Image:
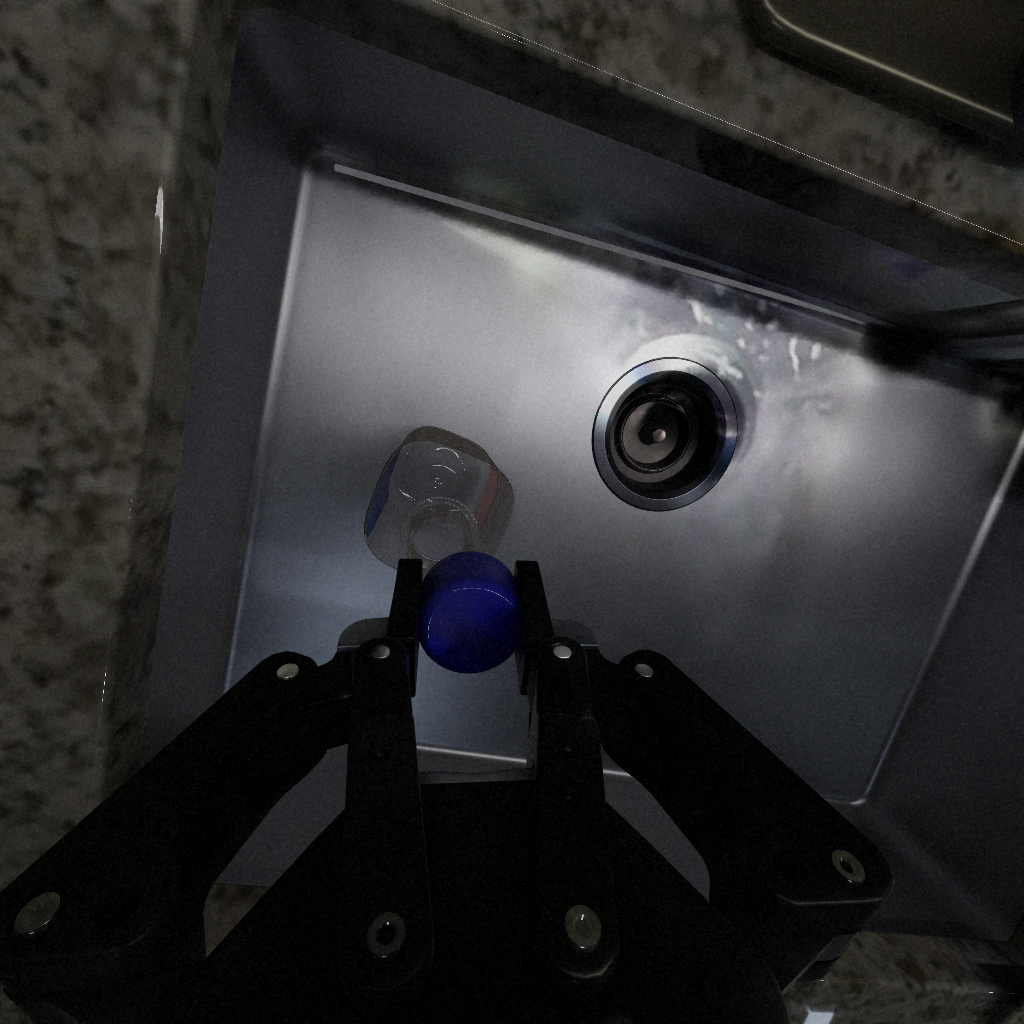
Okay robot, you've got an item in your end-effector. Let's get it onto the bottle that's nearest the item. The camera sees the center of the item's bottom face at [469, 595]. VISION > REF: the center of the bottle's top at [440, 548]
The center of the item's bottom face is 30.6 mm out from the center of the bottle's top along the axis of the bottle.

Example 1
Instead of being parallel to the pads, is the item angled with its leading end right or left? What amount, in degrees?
left, 1 degree
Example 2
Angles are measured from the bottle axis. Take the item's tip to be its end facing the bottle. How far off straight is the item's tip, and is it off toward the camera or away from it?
4°, toward the camera
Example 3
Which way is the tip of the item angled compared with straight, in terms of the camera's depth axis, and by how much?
Toward the camera, 4°
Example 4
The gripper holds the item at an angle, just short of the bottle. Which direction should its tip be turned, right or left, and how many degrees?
Left, 2 degrees
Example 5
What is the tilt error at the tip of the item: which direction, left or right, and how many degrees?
Right, 2°
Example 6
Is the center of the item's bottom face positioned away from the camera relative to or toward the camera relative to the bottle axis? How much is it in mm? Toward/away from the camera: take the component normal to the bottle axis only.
away, 7.1 mm
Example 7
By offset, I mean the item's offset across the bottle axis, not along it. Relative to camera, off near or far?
Far
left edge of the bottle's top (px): [405, 551]
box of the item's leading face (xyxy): [420, 550, 516, 638]
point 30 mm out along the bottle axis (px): [440, 576]
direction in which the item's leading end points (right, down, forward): [-0.11, -0.30, 0.95]
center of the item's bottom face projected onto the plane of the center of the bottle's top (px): [464, 564]
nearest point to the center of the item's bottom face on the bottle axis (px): [440, 577]
